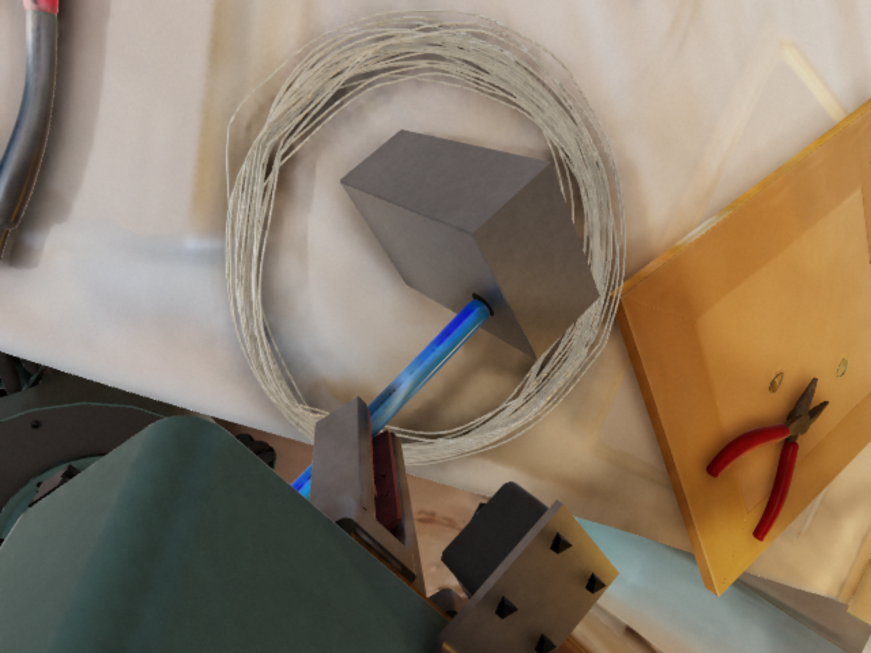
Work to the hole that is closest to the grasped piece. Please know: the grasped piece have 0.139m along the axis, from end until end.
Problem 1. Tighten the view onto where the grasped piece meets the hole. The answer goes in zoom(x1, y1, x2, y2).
zoom(390, 260, 530, 400)
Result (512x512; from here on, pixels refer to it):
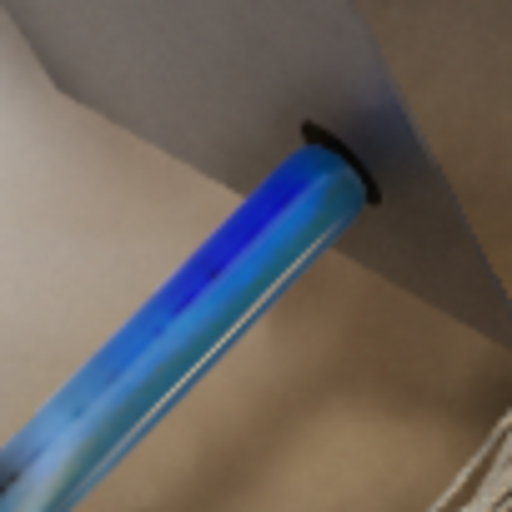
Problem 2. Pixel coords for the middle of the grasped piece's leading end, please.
(342, 167)
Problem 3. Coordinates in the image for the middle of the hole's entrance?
(341, 164)
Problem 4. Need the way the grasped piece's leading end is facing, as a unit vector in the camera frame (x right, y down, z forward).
[0.69, -0.69, 0.22]
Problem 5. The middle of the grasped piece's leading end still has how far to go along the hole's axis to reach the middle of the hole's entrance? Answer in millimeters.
1 mm
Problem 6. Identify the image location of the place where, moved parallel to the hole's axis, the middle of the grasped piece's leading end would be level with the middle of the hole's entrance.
(352, 158)
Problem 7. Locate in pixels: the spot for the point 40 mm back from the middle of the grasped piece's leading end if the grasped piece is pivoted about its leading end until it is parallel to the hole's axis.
(45, 448)
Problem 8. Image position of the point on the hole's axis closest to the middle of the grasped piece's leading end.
(331, 173)
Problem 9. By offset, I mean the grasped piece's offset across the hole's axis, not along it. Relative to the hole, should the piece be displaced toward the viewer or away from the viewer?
Away from the viewer
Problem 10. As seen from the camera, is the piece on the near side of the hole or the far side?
near
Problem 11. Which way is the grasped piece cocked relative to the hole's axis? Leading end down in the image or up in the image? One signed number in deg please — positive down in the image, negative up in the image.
-2
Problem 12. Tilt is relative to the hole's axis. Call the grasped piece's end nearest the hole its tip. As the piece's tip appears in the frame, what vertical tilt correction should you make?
Tip tilted down
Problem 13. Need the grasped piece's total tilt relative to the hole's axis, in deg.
2°
